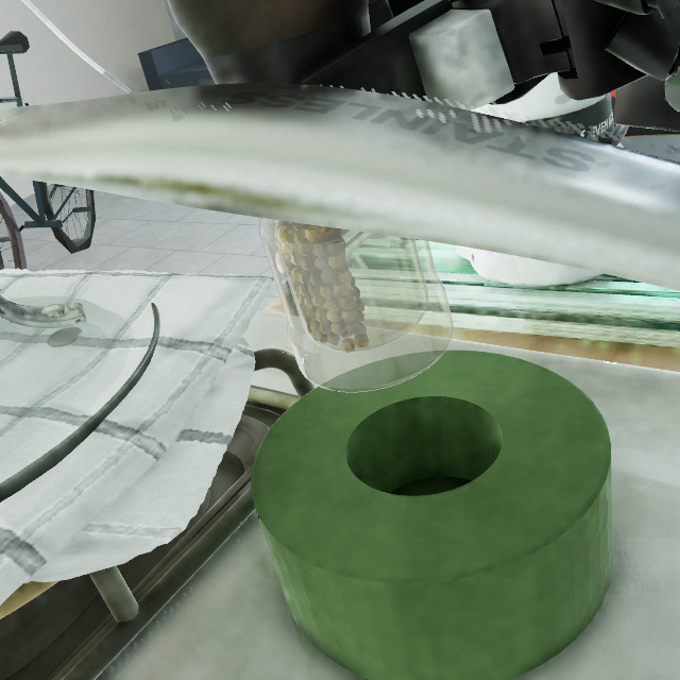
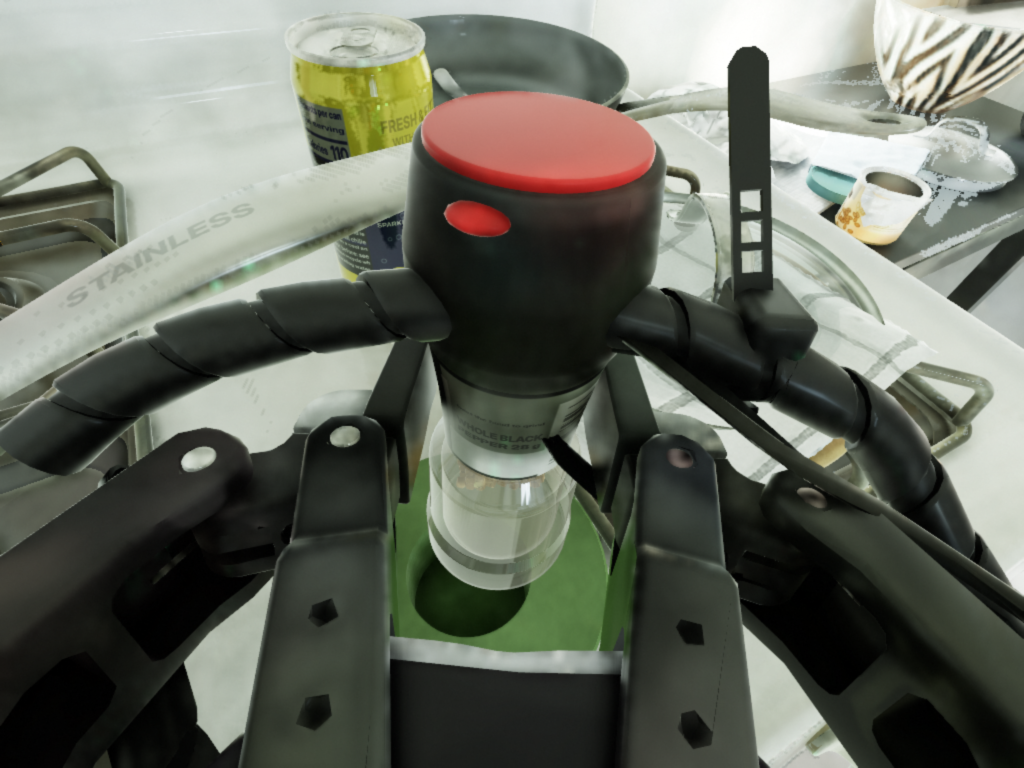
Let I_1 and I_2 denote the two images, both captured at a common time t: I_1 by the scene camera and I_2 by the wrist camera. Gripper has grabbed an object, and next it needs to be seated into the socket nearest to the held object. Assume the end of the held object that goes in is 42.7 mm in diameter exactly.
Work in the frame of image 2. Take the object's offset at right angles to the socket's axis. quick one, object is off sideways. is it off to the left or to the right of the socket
to the right
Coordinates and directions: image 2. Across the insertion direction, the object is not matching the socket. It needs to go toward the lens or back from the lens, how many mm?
Toward the lens, 4 mm.
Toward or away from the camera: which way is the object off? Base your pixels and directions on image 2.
Away from the camera
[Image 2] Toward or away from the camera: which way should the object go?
Toward the camera
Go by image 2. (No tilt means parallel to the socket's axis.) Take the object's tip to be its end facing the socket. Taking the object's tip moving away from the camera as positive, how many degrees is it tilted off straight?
-4°
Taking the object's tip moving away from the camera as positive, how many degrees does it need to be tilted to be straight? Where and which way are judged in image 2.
4°
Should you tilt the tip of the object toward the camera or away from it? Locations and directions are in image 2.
away
